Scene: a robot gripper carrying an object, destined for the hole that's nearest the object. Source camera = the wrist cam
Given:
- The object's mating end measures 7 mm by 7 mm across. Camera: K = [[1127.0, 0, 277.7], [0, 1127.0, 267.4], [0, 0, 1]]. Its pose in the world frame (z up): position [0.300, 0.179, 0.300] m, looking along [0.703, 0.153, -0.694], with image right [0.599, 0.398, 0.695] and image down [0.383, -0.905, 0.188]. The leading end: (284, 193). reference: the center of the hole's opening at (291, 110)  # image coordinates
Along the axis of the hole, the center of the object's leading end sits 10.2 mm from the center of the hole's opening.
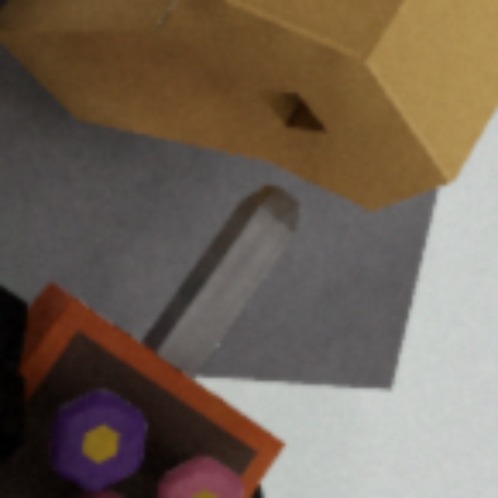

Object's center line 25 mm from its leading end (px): (180, 343)
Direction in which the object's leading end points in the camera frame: [0.57, -0.82, 0.12]
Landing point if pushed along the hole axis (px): (320, 135)
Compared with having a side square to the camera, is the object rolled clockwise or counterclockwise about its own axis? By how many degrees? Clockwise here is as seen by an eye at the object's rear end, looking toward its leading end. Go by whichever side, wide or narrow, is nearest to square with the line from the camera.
Unclear from this view: somewhere between 37 deg clockwise and 5 deg clockwise. A closer look or another angle would help.
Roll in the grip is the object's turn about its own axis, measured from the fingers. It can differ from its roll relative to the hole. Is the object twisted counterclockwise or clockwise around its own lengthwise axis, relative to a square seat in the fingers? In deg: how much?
Can't tell exactly from this view: probably between 19 deg clockwise and 13 deg counterclockwise. A closer look or another angle would help.
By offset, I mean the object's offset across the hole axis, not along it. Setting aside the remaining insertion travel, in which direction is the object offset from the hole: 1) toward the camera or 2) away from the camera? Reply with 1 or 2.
2
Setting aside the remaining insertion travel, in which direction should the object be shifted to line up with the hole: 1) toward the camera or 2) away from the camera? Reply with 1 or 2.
1
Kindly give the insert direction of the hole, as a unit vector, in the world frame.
[0.18, 0.98, 0.00]
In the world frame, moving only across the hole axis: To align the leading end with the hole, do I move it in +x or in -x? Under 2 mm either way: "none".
-x
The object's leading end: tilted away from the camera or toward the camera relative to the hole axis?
Toward
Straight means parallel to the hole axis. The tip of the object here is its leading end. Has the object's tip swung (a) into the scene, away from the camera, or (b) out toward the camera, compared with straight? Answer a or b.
b
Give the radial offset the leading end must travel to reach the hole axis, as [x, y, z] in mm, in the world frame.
[-5.2, 1.0, -2.0]
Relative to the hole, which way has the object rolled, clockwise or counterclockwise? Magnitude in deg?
Hard to tell from this view: somewhere between 16 deg counterclockwise and 48 deg counterclockwise. I'd look again from closer, or from another side.
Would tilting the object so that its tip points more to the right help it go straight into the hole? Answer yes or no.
no
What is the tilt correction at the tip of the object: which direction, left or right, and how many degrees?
Left, 3°
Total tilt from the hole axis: 10 deg
